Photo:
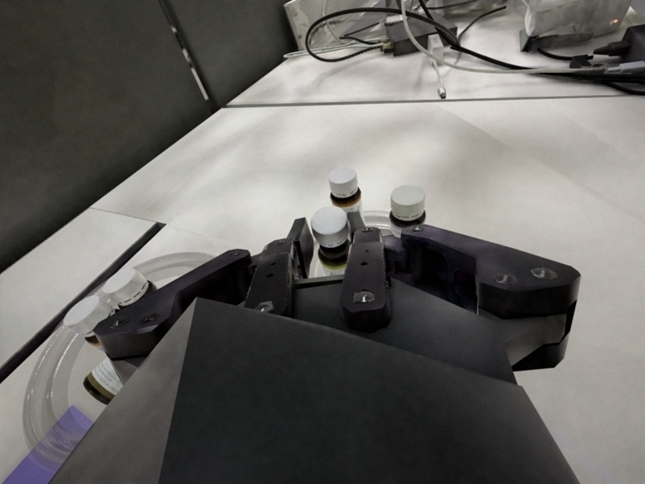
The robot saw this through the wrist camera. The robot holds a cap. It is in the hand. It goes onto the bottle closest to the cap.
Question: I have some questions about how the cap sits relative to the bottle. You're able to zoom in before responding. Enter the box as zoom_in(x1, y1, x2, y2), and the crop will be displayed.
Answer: zoom_in(280, 170, 380, 270)
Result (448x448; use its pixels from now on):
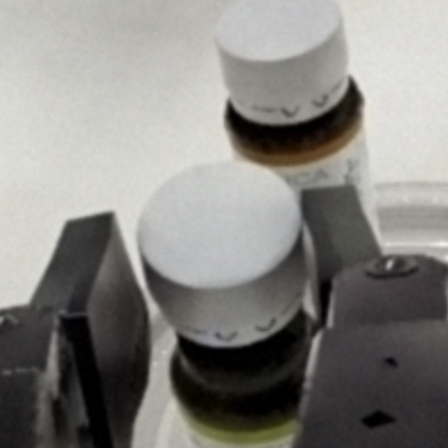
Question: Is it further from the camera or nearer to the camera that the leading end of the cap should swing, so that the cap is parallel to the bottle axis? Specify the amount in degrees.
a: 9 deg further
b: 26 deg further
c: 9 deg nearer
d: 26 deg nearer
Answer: c
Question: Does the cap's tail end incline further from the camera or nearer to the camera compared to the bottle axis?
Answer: nearer
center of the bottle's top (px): (238,316)
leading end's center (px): (231,284)
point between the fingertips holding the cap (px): (228,274)
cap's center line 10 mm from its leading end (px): (221,238)
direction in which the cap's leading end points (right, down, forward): [0.15, 0.57, 0.81]
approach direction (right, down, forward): [0.20, 0.67, 0.71]
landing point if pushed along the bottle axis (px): (239,317)
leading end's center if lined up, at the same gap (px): (230,283)
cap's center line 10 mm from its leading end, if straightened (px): (217,230)
